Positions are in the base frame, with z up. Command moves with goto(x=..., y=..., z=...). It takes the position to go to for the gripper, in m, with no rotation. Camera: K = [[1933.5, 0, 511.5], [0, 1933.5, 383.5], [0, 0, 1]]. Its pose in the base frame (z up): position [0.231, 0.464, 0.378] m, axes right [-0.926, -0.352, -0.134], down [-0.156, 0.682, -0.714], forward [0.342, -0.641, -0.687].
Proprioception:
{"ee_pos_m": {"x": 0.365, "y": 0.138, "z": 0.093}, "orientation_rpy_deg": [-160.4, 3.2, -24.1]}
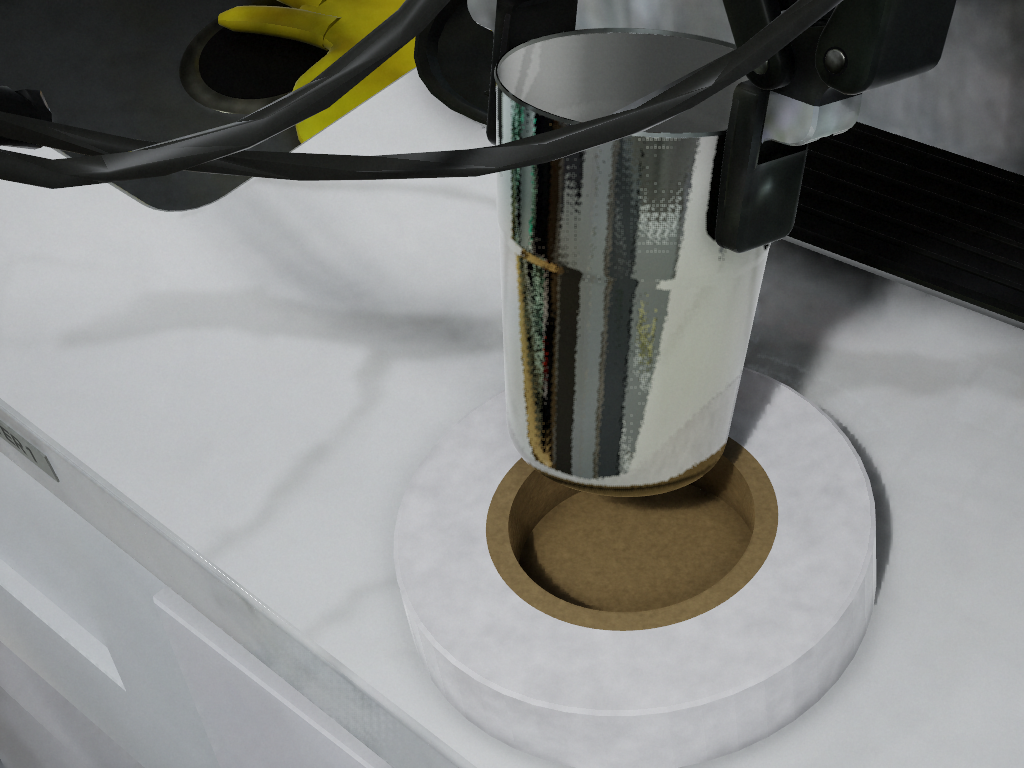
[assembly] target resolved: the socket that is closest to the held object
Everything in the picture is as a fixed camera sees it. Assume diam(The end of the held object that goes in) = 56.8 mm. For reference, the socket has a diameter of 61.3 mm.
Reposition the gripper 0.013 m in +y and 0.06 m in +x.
goto(x=0.425, y=0.151, z=0.093)
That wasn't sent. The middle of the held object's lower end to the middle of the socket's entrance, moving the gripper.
goto(x=0.357, y=0.151, z=0.084)
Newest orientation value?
[-160.4, 3.2, -24.1]
